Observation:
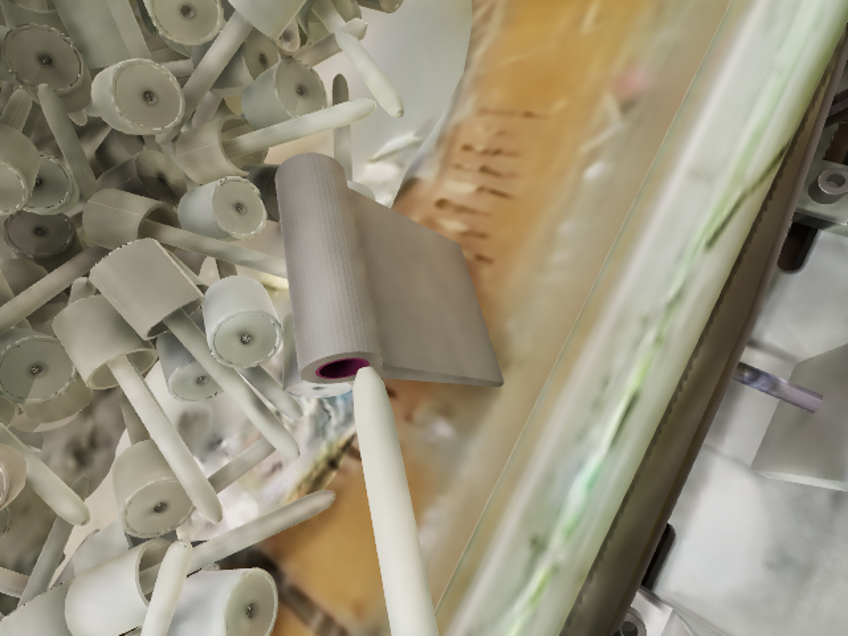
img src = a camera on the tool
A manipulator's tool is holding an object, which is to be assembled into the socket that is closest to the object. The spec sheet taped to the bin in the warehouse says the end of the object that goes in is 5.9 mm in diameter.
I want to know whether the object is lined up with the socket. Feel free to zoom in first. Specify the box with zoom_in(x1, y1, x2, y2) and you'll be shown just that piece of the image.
zoom_in(220, 260, 510, 550)
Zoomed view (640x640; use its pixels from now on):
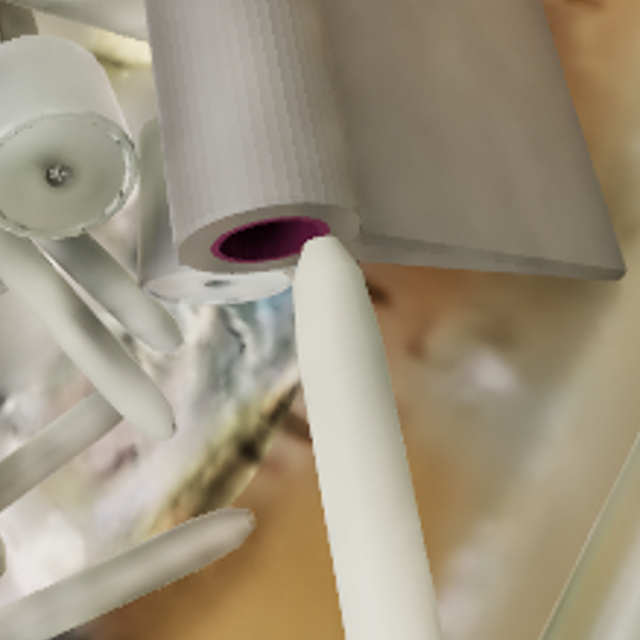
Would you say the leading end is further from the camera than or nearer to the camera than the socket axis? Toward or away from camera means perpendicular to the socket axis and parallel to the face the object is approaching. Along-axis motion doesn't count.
Nearer
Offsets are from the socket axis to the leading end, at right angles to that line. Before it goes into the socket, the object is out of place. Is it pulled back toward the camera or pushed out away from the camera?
Pulled back
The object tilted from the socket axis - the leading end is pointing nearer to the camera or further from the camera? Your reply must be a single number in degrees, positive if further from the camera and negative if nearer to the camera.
-2
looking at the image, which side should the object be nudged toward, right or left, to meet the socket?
left
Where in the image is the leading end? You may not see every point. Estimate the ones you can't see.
(319, 236)
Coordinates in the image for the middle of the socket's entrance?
(271, 240)
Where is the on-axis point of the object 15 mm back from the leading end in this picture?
(359, 447)
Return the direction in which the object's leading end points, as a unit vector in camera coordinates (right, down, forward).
[-0.23, -0.89, 0.39]
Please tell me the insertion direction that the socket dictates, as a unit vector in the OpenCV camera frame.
[-0.23, -0.88, 0.41]
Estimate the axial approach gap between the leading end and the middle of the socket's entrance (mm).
2.7
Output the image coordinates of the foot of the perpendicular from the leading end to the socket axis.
(276, 273)
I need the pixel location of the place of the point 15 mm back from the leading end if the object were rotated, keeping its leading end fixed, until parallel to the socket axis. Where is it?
(359, 446)
